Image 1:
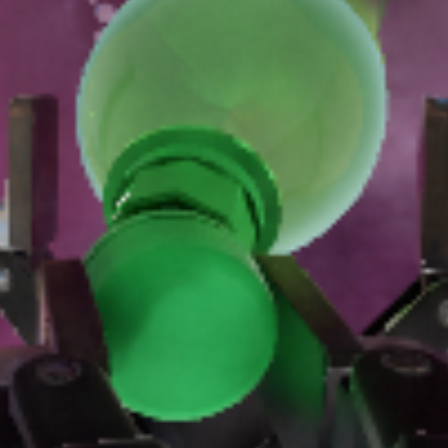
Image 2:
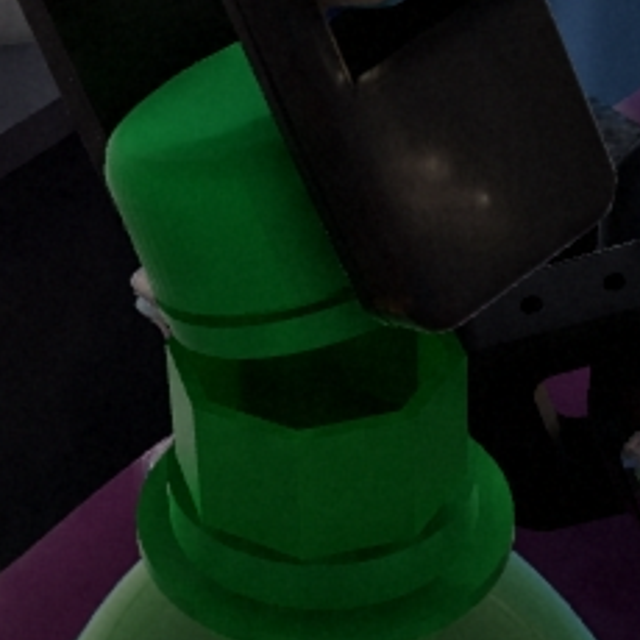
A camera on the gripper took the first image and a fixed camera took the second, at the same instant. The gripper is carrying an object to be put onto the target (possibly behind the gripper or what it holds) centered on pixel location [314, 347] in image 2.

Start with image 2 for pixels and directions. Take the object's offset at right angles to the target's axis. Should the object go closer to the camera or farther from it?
Closer

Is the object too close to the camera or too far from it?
Too far

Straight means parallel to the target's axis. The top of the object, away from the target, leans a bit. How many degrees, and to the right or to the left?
18° to the left

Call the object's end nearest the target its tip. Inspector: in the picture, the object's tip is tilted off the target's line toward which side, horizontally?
Right

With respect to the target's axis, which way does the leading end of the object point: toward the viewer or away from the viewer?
Toward
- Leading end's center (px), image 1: [164, 294]
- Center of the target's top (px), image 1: [171, 255]
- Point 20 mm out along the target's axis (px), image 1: [147, 319]
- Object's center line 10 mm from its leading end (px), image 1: [175, 321]
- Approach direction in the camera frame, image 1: [0.36, -0.42, 0.83]
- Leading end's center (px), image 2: [337, 259]
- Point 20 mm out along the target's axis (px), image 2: [304, 144]
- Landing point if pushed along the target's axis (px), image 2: [340, 329]
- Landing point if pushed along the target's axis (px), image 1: [172, 272]
